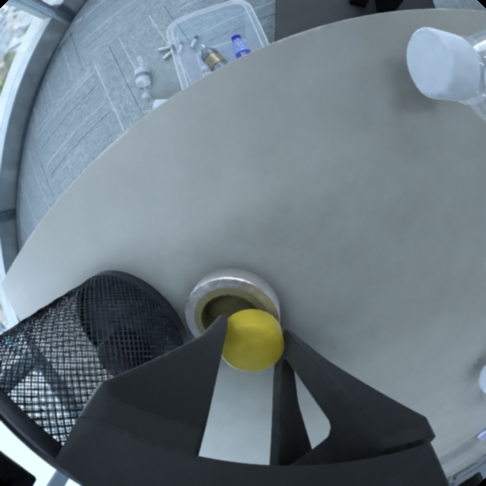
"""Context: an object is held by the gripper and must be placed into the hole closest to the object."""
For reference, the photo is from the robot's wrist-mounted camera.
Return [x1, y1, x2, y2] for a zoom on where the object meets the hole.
[180, 260, 350, 430]
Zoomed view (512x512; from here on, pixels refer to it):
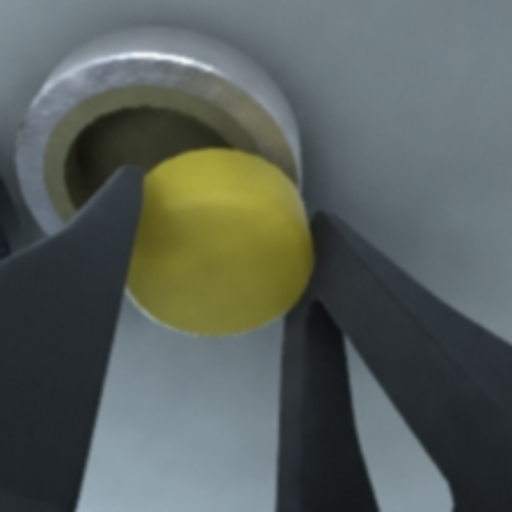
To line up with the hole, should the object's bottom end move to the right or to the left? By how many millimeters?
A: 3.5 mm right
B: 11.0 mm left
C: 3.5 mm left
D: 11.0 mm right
B
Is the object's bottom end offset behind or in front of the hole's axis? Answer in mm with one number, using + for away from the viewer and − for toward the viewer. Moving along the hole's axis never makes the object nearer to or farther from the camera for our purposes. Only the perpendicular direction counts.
3.3
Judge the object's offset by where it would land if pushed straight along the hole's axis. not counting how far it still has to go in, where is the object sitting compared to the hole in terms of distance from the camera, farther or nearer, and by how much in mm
farther, 3.3 mm
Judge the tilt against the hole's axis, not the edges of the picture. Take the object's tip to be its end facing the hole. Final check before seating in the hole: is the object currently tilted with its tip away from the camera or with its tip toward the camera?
It is tilted with its tip 4° away from the camera.
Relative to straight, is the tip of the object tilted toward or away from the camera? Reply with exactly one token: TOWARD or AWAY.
AWAY
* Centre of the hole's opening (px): (153, 186)
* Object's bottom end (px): (215, 226)
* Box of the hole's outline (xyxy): [64, 105, 247, 255]
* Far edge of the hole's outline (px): (142, 253)
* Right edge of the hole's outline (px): (245, 203)
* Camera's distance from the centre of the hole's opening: 11.5 cm
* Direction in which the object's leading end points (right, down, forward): [0.02, -0.22, 0.98]
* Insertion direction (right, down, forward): [0.11, -0.28, 0.95]
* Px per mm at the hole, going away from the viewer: 4.9
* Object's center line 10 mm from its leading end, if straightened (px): (209, 266)
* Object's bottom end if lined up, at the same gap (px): (150, 197)
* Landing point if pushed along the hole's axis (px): (216, 214)
